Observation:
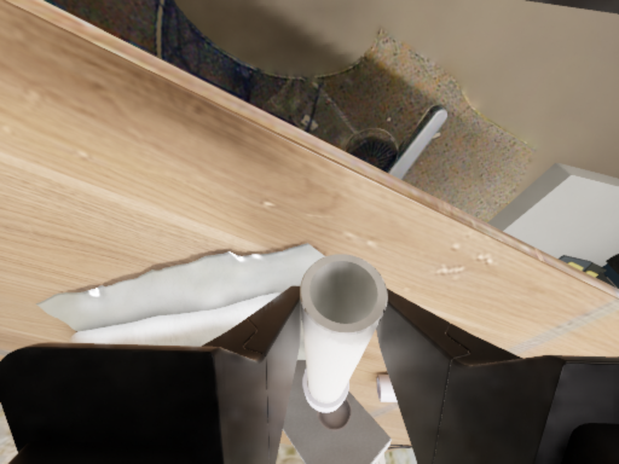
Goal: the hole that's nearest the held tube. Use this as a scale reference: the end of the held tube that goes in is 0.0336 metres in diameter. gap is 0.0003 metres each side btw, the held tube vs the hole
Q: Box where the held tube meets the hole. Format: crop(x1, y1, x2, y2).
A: crop(170, 184, 450, 464)
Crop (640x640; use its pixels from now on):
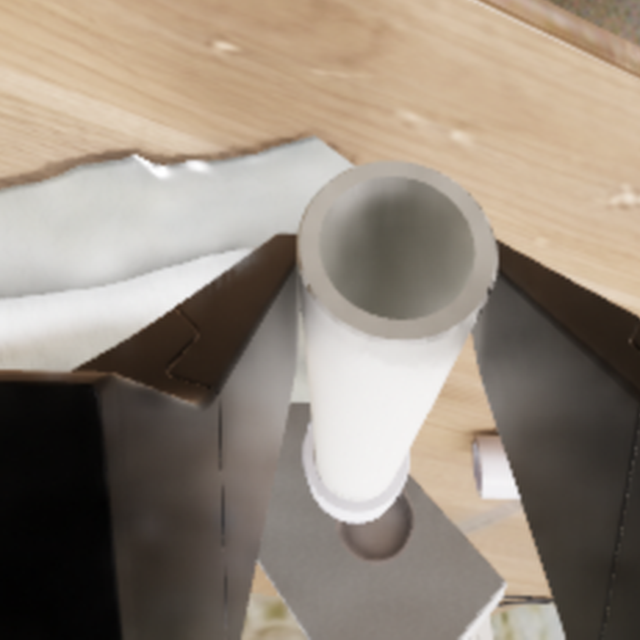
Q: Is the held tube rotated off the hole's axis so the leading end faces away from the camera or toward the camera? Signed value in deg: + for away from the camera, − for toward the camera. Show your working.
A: Leading end at (354, 466)
50 mm back along its center line: (359, 439)
If it were straight, that would be at (343, 404)
The difference has a component of 35.2 px toward the camera
At about 3.45 px/mm, that's 35.2 / 3.45 = 10.2 mm
Its rear end leans asin(10.2 / 50) = 12° that way, so its leading end points away from the camera
Final answer: 12
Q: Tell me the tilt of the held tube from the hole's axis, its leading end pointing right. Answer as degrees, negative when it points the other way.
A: -3
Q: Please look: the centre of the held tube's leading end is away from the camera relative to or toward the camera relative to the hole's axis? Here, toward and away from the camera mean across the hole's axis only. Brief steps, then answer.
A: Leading end at (354, 466), hole at (374, 517)
Gap along the axis ≈ 97.8 mm
Pushed straight in, it lands at (368, 548)
Its miss has a component of 28.9 px toward the camera
Scale that way ≈ 2.51 px/mm
Offset = 28.9 / 2.51 = 11.5 mm
Final answer: Toward
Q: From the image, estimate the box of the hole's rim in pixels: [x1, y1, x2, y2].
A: [337, 477, 412, 561]
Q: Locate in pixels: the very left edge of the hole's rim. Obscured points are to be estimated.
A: (338, 524)
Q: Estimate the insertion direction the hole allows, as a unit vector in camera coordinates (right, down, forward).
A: [0.10, 0.74, 0.67]
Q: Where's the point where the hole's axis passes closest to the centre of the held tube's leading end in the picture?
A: (362, 431)
